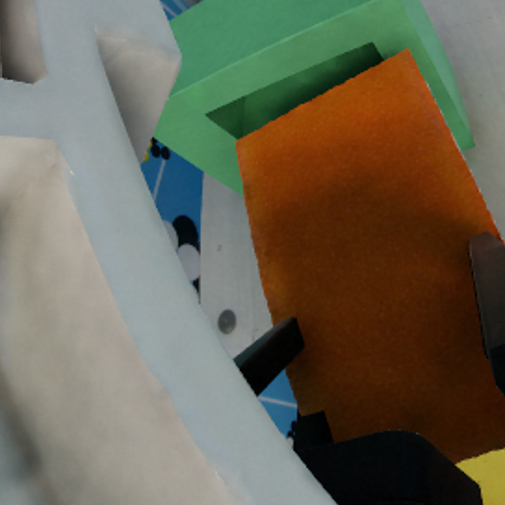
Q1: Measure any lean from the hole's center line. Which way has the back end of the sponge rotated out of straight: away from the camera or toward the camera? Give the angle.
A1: Away from the camera, 2.3°

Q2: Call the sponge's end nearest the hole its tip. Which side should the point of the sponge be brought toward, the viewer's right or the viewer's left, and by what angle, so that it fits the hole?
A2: The viewer's right, 11.3°

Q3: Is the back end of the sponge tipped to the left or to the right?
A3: right

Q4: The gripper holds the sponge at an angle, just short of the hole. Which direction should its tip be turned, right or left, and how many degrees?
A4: Right, 11.3 degrees

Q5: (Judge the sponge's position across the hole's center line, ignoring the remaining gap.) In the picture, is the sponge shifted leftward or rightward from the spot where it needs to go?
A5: It's shifted rightward.

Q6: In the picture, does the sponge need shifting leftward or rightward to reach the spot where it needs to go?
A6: It needs shifting leftward.
